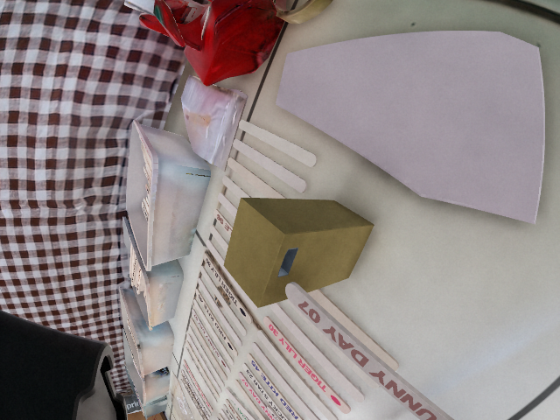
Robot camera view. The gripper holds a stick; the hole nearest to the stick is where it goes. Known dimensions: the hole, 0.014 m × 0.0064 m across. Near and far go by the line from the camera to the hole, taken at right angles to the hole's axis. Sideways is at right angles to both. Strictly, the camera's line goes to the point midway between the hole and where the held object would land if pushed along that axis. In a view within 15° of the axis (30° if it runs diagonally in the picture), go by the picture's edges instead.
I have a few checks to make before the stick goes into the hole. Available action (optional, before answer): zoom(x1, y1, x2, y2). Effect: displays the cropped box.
zoom(190, 230, 340, 380)
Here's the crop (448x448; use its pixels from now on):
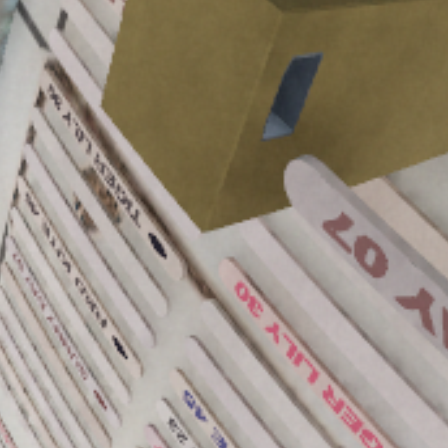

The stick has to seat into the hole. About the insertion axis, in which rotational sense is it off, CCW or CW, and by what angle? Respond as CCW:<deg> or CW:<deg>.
CCW:12.2

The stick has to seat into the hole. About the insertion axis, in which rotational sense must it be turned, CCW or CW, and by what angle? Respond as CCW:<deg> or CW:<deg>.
CW:12.2

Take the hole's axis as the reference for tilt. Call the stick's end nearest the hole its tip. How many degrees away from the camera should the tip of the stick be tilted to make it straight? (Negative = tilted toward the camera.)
3.0°

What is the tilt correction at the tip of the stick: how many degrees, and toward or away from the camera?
3.0° away from the camera

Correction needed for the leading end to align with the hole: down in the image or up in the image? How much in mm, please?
up, 7.4 mm

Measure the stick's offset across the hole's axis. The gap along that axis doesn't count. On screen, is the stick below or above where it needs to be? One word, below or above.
below
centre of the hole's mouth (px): (291, 97)
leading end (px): (289, 168)
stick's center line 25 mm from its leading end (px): (414, 288)
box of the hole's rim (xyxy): [260, 54, 322, 139]
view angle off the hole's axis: 57.1°
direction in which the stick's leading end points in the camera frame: [-0.62, -0.48, 0.62]
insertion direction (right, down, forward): [-0.60, -0.45, 0.66]

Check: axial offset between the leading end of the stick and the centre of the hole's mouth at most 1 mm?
no
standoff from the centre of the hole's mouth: 7.2 mm
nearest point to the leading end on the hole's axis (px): (322, 126)
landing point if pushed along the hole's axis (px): (259, 137)
